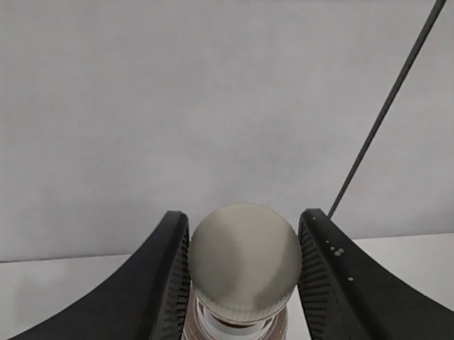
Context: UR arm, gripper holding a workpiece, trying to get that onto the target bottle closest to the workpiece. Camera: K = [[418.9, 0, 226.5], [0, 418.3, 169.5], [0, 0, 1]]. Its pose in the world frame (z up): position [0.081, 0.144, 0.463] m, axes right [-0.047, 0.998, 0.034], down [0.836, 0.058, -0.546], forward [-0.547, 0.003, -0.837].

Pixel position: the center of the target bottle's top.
[238, 291]

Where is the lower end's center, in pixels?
[243, 270]

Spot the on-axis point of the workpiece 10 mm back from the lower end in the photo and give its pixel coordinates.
[244, 258]

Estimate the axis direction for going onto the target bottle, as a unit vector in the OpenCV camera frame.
[-0.03, 0.55, 0.84]

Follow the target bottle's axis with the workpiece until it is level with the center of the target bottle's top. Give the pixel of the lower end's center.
[242, 273]

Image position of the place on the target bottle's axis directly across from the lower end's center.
[239, 288]

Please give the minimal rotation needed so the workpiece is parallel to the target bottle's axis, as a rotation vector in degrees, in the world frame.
[-2, -2, 0]

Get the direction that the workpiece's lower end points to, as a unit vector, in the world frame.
[-0.04, 0.04, -1.00]

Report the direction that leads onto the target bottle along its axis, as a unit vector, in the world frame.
[0.00, 0.00, -1.00]

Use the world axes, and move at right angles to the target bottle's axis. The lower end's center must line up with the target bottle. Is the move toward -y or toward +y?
-y

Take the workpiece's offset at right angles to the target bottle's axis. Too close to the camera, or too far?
Too far.

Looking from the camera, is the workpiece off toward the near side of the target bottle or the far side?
Far side

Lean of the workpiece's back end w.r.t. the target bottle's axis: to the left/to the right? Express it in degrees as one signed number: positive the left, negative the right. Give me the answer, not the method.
2
